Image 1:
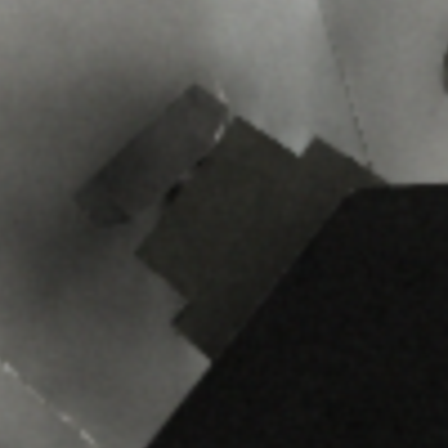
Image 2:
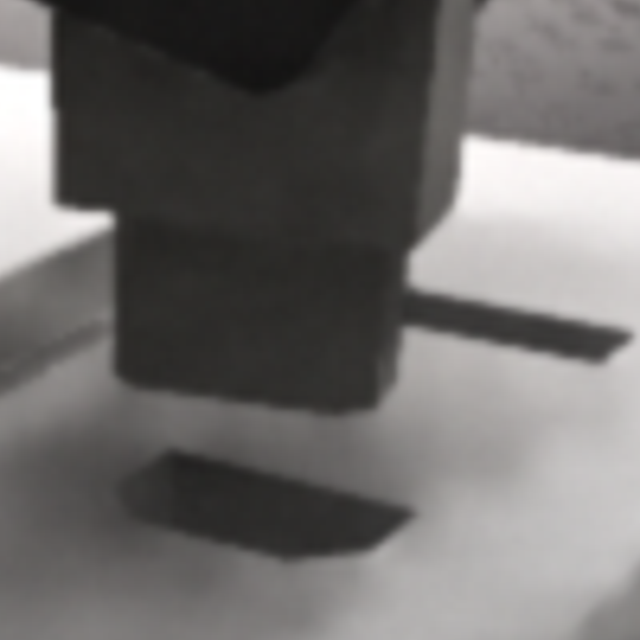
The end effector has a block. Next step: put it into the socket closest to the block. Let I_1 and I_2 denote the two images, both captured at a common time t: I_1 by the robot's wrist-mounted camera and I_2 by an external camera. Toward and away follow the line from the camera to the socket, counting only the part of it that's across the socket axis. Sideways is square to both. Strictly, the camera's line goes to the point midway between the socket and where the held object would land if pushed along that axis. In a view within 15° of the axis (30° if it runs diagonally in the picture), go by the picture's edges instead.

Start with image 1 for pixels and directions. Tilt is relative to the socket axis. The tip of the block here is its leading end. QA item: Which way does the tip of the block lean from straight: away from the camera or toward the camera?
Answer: The tip leans 4.6° away from the camera.
